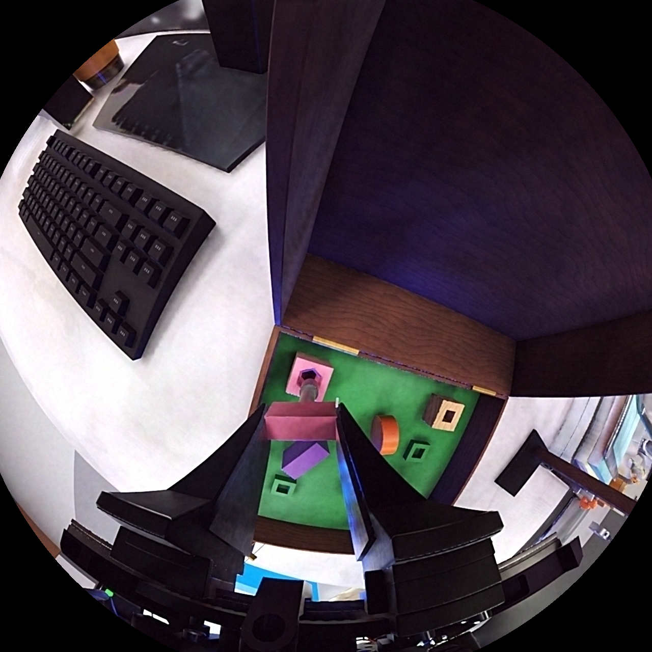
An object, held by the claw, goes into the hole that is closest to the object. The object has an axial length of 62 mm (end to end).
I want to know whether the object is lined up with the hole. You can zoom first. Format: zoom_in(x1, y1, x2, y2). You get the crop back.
zoom_in(240, 350, 340, 450)
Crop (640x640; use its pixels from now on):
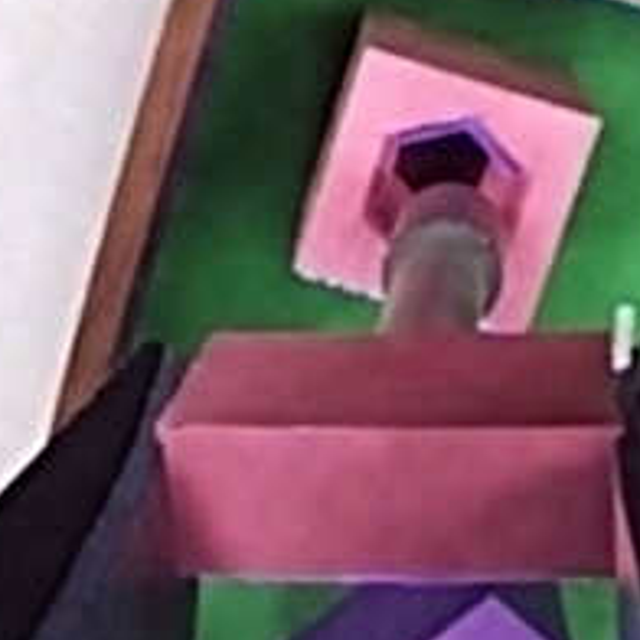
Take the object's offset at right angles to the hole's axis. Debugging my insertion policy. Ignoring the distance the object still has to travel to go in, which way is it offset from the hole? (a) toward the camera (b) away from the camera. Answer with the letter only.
b
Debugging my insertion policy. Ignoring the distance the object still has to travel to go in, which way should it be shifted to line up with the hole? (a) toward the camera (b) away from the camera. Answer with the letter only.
a
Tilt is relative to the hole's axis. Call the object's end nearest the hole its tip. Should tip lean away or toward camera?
toward
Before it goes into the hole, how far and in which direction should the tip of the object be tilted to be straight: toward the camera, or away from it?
2° toward the camera
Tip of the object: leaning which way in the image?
Right
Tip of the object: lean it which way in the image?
Left
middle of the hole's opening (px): [446, 198]
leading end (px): [451, 236]
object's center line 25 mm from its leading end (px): [432, 318]
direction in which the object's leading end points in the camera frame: [0.00, -0.05, 1.00]
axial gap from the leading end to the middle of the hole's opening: 0.7 cm
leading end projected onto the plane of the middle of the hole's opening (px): [448, 214]
